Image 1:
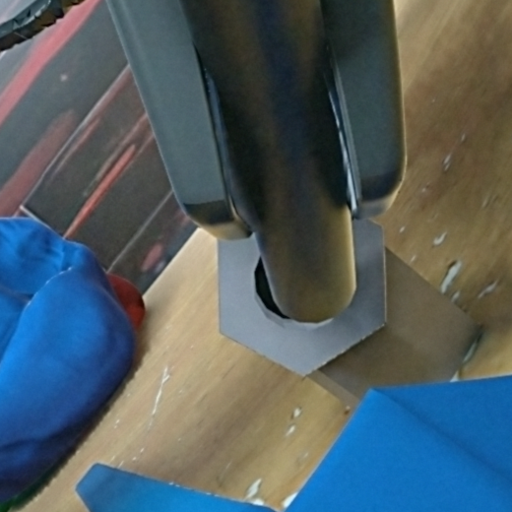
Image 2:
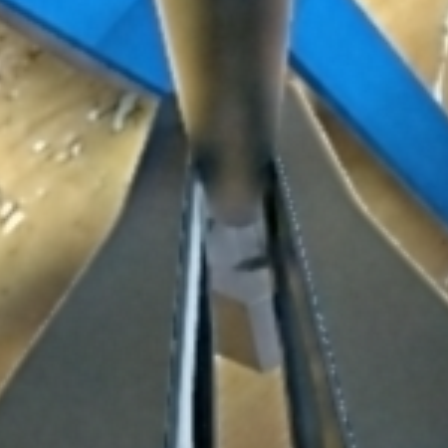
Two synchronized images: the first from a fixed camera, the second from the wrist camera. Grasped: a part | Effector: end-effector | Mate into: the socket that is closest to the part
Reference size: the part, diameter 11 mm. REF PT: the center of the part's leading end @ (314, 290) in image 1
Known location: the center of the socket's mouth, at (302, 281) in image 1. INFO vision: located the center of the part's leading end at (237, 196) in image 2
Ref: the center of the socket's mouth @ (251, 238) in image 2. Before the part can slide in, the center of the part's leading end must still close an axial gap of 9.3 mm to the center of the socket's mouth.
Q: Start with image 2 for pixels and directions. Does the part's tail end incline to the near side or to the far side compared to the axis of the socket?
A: near side

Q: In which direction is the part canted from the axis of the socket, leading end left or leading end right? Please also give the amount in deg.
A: left, 1 deg

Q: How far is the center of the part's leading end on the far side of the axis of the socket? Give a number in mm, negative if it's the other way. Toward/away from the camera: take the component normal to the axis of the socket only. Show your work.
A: Leading end at (237, 196), socket at (251, 238)
Gap along the axis ≈ 9.3 mm
Pushed straight in, it lands at (245, 235)
Its miss has a component of 3.8 px to the far side
Scale that way ≈ 4.27 px/mm
Offset = 3.8 / 4.27 = 0.9 mm
Answer: +0.9
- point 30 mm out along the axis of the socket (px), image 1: (322, 301)
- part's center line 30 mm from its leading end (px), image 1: (281, 123)
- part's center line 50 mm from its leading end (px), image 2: (232, 124)
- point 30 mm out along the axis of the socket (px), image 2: (223, 99)
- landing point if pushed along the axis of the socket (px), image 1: (309, 285)

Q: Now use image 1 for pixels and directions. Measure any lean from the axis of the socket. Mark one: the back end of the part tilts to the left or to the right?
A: left

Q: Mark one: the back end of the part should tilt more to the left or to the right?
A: right
